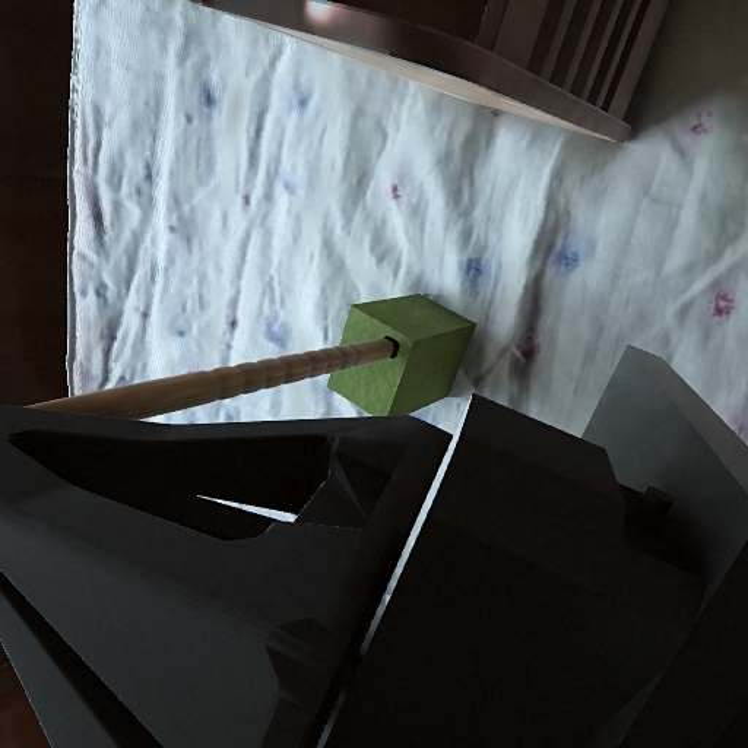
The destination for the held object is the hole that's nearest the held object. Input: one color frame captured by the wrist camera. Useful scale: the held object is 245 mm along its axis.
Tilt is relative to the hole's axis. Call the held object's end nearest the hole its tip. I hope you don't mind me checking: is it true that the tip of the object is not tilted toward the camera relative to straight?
Yes
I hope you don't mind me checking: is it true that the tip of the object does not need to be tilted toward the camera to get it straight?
No
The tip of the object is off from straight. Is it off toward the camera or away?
away
